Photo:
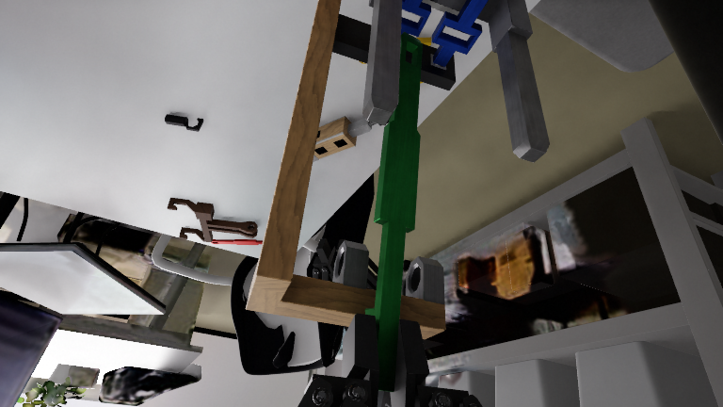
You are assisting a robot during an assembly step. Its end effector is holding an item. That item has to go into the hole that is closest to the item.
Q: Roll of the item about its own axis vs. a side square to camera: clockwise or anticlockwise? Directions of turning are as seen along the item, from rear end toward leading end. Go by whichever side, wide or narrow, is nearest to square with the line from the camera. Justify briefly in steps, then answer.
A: Across its leading end, its midline runs from [402, 32] to [419, 41]
Square to the camera, that would run from [400, 36] to [420, 37]
So it's rolled about 30° clockwise
So: clockwise
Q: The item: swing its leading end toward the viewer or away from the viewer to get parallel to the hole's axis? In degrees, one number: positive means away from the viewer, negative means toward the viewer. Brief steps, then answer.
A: If it were straight, the item would be seen about 35° from end-on
It's seen about 42° from end-on
Its rear end leans 42 - 35 = 7° away from the viewer, so its leading end points toward the viewer
So: +7
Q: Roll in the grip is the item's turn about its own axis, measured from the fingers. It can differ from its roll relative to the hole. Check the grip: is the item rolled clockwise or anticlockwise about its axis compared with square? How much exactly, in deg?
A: 9° clockwise
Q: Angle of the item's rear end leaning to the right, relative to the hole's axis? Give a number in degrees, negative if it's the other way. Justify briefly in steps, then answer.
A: Leading end at [410, 36]
50 mm back along its center line: [403, 117]
If it were straight, that would be at [409, 109]
The difference has a component of 5.5 px to the left
At about 2.3 px/mm, that's 5.5 / 2.3 = 2.4 mm
Its rear end leans asin(2.4 / 50) = 3° that way, so its leading end points to the right
So: -3
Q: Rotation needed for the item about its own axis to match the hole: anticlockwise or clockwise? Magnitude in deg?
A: 10° anticlockwise
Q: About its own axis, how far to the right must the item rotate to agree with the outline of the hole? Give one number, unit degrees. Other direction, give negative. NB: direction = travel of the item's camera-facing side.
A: -10
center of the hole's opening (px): [405, 18]
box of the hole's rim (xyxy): [387, 6, 424, 29]
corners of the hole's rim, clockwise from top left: [392, 6], [424, 18], [418, 29], [387, 18]
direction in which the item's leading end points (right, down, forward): [0.11, -0.90, 0.43]
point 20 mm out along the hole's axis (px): [404, 42]
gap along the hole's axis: 18.2 mm
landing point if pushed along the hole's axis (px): [411, 14]
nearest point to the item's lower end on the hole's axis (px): [404, 40]
